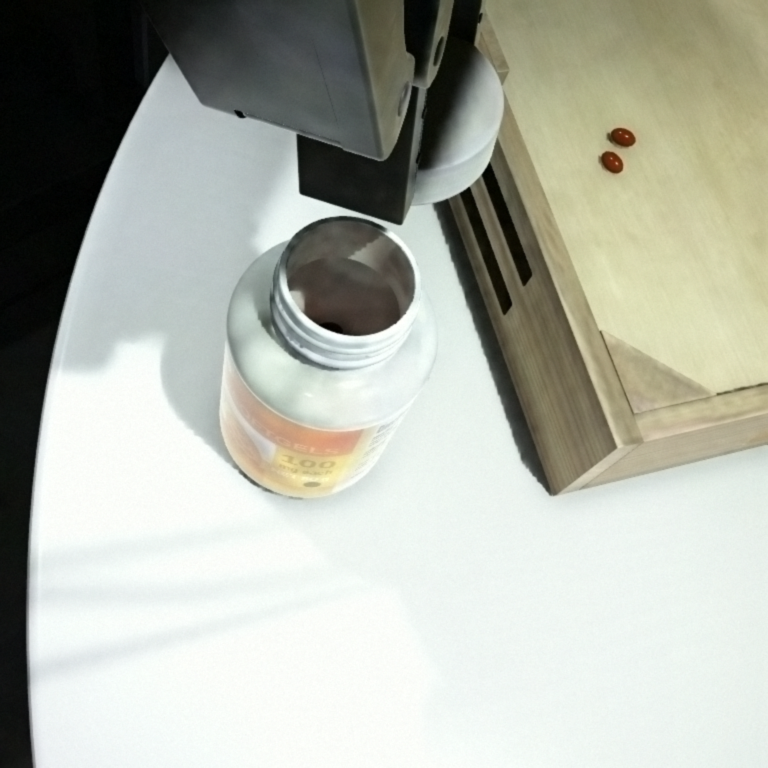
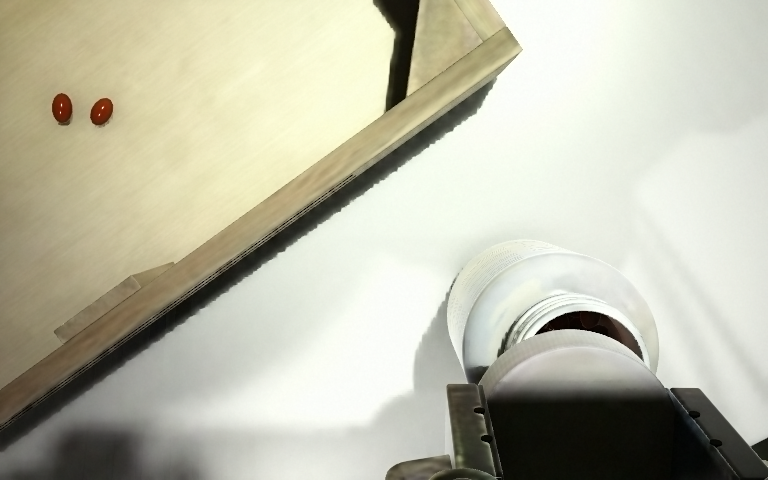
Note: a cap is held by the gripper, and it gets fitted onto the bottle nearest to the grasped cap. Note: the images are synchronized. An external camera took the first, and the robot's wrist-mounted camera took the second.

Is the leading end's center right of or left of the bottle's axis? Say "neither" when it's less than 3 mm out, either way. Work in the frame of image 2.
left
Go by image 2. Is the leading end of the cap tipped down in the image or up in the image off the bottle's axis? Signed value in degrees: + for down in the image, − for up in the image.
-5
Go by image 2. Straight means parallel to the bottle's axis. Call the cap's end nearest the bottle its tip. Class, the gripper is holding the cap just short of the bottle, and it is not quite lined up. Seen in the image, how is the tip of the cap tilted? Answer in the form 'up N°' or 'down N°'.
up 5°
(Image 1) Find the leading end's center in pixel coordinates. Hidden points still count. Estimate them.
(397, 127)
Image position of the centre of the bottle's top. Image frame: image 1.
(351, 276)
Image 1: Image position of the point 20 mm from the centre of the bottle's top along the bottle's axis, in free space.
(366, 231)
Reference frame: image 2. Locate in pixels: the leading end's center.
(566, 423)
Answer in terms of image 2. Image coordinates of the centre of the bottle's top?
(583, 371)
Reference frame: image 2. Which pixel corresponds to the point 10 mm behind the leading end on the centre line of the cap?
(577, 443)
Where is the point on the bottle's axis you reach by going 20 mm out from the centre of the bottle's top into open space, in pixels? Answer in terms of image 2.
(604, 391)
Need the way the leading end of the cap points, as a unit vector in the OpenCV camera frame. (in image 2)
[0.01, -0.16, 0.99]
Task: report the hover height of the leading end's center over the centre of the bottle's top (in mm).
39.7
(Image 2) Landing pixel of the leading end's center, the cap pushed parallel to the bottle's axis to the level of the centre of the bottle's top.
(531, 378)
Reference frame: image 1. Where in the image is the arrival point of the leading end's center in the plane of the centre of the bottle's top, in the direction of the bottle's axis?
(363, 232)
